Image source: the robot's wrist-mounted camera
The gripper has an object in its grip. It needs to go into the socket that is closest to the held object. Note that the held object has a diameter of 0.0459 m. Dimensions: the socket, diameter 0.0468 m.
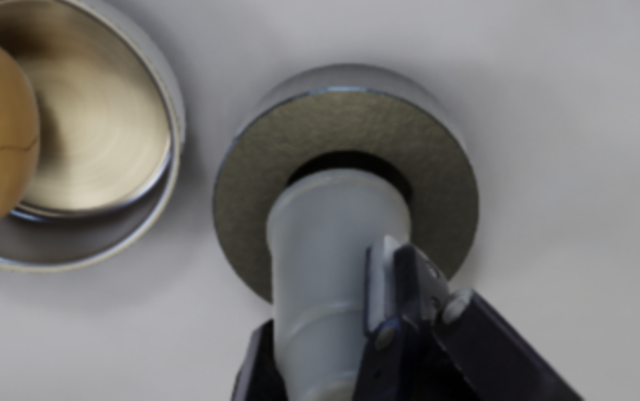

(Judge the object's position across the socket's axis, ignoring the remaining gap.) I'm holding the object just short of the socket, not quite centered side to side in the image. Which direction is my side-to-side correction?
Rightward.

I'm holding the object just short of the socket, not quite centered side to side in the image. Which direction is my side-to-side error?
Leftward.

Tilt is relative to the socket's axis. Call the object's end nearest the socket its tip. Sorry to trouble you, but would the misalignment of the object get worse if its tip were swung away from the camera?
No

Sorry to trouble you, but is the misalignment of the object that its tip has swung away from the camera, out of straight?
No

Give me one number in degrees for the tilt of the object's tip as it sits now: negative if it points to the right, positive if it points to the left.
+7°

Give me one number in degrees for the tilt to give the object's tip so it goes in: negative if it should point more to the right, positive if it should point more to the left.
-7°

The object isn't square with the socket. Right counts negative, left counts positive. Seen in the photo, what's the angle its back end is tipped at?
-7°
